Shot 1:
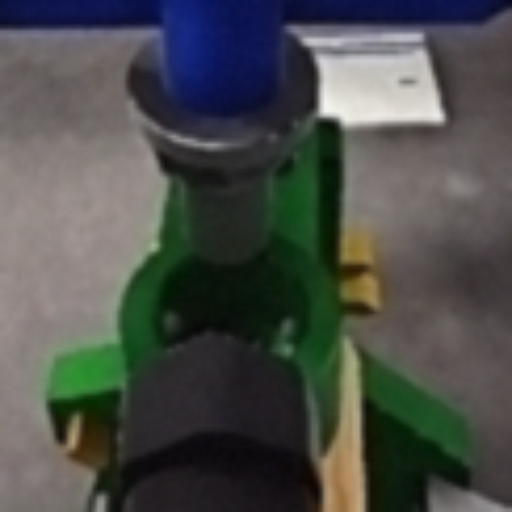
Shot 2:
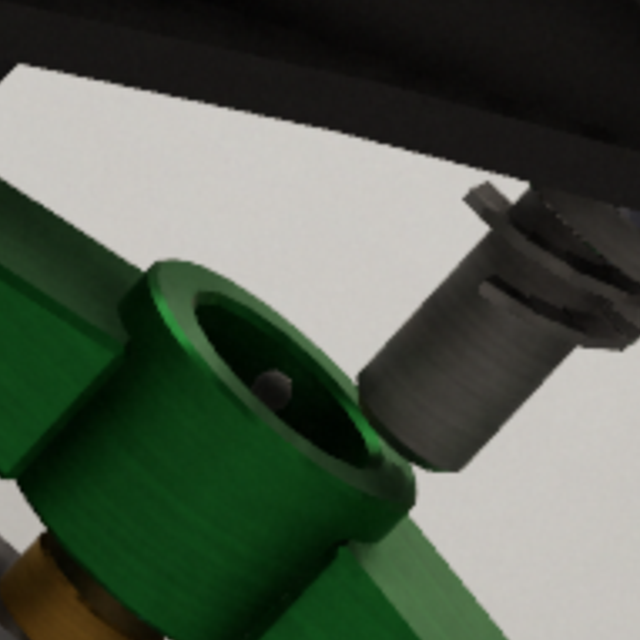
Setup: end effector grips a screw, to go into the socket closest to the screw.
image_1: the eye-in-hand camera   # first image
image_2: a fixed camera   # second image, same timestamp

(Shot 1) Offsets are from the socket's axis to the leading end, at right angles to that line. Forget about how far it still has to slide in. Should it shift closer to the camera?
Yes

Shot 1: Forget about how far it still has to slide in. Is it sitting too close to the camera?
No

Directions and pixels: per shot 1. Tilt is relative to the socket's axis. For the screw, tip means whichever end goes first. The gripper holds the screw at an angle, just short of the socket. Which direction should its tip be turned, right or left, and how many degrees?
Right, 2 degrees
